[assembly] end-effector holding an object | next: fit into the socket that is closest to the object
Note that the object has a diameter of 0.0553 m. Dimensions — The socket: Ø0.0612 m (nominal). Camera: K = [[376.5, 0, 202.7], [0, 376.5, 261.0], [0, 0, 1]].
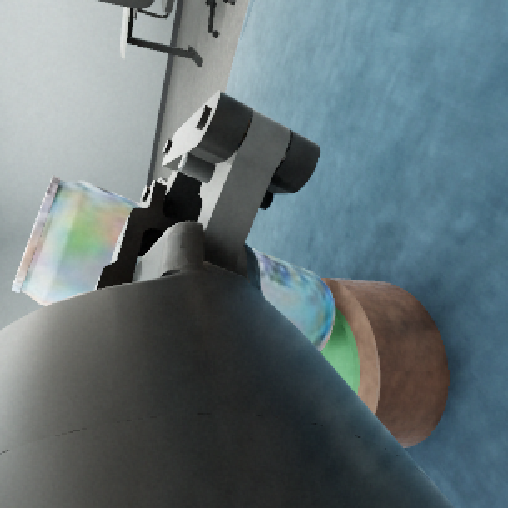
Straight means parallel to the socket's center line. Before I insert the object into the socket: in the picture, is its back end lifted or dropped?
Lifted

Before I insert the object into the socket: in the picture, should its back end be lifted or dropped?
Dropped

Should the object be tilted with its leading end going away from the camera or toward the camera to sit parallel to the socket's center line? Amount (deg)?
Toward, 10°

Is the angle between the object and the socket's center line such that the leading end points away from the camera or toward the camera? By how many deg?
Away, 10°

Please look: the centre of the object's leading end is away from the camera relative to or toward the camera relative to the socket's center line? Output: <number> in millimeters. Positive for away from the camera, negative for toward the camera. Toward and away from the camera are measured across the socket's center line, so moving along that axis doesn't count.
1.4

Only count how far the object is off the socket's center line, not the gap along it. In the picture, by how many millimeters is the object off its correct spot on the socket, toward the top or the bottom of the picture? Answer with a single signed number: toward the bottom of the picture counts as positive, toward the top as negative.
-22.8 mm

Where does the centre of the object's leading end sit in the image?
(301, 319)

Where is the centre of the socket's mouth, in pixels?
(317, 360)

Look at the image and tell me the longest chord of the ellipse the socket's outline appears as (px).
113 px

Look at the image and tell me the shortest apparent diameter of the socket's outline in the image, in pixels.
64 px

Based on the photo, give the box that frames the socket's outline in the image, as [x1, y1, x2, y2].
[289, 306, 353, 419]

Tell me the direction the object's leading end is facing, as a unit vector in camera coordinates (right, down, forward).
[0.86, 0.31, 0.40]

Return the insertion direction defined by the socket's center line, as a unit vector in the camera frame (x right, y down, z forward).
[0.95, 0.07, 0.29]

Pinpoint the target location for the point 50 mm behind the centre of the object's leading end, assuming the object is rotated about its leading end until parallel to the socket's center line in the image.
(219, 317)

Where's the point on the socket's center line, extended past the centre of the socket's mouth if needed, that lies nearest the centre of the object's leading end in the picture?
(304, 360)

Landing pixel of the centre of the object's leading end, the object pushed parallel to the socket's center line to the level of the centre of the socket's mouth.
(314, 320)
